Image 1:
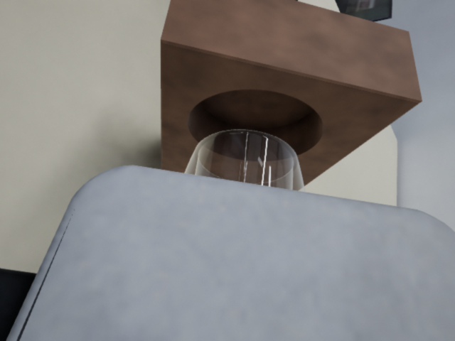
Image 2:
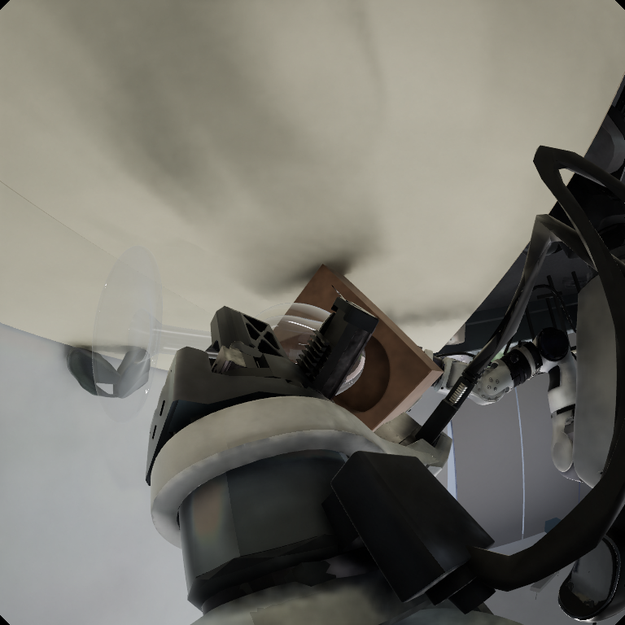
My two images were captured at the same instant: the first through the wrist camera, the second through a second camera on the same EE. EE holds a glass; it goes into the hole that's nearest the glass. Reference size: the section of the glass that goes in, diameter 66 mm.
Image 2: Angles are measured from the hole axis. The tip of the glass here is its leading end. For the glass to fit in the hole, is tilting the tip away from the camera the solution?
No
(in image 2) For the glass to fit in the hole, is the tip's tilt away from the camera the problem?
Yes
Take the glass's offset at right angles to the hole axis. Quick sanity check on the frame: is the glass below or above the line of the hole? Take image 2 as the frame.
Above
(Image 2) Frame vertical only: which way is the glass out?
Toward the top
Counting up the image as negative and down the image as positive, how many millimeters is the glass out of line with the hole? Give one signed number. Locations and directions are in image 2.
-10.3 mm
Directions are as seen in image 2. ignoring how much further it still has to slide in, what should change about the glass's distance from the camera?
make it closer
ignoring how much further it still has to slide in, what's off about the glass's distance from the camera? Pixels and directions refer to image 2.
it's too far
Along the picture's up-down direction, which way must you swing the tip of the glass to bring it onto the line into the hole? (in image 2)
Downward
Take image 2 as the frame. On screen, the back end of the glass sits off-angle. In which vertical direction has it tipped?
Down
